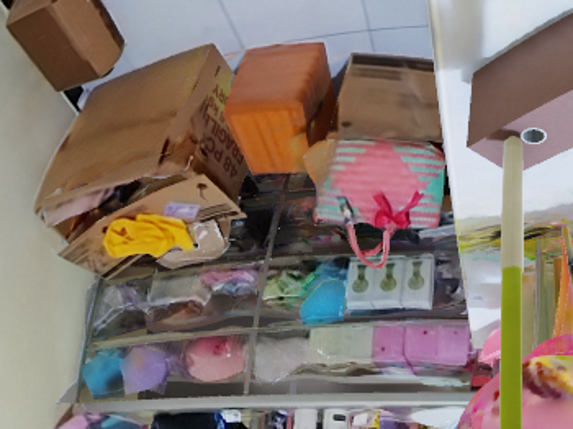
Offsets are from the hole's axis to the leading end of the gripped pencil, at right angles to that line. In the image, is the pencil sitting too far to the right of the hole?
No
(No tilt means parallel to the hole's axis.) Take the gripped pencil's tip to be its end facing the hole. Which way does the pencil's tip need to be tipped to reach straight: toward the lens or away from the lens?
Toward the lens, by 4°.
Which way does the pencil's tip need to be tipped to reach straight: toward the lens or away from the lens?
Toward the lens, by 4°.
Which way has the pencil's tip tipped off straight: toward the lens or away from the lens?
Away from the lens, by 4°.
